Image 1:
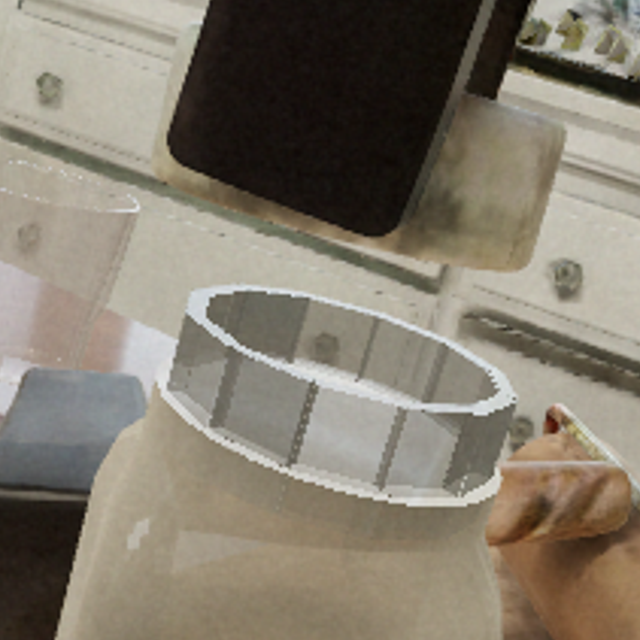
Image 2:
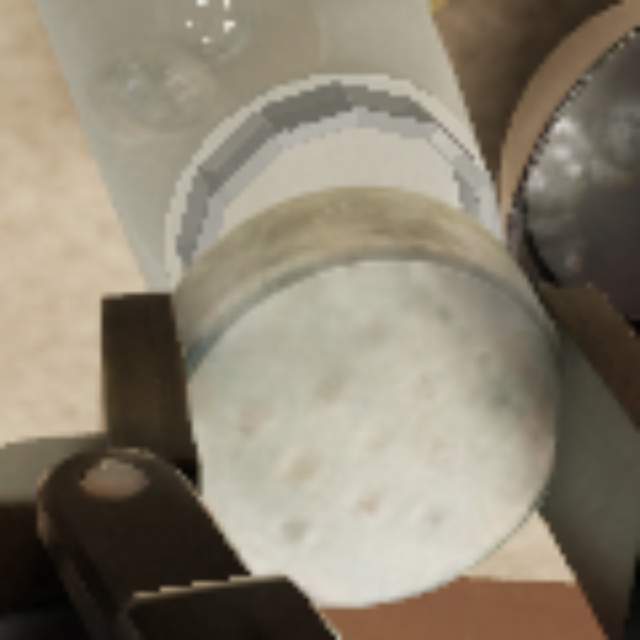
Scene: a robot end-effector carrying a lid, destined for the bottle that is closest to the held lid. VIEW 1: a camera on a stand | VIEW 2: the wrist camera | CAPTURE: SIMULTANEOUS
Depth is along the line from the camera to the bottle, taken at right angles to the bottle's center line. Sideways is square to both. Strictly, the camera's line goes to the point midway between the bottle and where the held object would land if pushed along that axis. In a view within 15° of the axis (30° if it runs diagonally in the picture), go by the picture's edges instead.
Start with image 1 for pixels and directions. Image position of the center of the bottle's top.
[351, 343]

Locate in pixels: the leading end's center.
[335, 220]

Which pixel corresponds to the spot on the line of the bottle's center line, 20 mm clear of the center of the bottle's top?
[408, 155]

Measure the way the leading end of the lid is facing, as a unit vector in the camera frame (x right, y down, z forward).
[-0.24, 0.95, 0.19]

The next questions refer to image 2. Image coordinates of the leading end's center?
[343, 361]

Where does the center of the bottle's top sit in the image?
[352, 265]

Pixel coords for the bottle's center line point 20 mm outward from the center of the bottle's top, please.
[404, 349]

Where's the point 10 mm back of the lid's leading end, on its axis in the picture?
[361, 412]

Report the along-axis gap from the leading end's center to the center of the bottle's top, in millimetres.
11.0

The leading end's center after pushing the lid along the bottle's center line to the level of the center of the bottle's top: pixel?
[318, 315]

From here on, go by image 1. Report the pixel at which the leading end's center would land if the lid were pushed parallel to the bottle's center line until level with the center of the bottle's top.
[307, 319]

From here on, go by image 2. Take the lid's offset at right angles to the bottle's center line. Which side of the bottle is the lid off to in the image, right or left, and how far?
Left, 5.9 mm

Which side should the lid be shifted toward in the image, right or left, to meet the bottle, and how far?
Right, 5.9 mm

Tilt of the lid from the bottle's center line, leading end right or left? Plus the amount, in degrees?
5 deg right

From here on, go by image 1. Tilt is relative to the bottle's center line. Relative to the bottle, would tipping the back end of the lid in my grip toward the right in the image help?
Yes

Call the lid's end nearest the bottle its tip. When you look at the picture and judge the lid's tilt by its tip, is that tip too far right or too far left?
The tip is too far right.
